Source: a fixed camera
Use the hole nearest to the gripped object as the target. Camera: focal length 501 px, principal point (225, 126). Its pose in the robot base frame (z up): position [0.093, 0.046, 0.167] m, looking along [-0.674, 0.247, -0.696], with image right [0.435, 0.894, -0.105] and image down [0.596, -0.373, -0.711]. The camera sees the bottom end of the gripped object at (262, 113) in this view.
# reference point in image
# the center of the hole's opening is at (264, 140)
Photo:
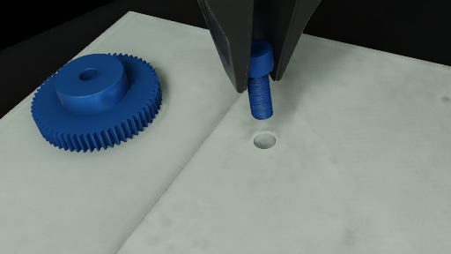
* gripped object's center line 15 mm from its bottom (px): (257, 80)
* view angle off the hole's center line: 44 degrees
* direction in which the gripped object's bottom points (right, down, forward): [0.15, 0.76, 0.63]
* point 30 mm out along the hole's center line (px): (260, 83)
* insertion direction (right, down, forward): [0.10, 0.71, 0.70]
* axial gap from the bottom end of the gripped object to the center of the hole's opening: 18.6 mm
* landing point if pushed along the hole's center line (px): (264, 147)
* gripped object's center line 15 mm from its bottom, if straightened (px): (259, 82)
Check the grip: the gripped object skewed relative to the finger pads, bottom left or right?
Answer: right
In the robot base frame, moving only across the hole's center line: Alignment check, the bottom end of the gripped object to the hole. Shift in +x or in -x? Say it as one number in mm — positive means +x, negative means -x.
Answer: -3.3
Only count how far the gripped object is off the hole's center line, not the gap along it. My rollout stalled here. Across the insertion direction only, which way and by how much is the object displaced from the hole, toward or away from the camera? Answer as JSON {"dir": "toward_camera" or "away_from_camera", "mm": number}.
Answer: {"dir": "toward_camera", "mm": 3.7}
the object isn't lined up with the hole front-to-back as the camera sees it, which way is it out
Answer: forward, toward the camera
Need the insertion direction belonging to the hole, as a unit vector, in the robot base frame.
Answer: [0.00, 0.00, -1.00]
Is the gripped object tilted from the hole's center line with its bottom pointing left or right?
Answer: right
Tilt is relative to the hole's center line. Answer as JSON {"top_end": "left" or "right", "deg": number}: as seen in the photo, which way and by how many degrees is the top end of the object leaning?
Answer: {"top_end": "left", "deg": 3}
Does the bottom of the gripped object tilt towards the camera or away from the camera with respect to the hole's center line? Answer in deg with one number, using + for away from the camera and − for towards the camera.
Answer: -4
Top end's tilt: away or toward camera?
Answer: away
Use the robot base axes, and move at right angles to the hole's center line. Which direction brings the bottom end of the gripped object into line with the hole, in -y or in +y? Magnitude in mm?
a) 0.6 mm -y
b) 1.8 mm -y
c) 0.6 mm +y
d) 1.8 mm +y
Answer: d
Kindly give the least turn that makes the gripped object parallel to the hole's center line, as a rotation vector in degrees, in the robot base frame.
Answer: [-1, 5, 0]
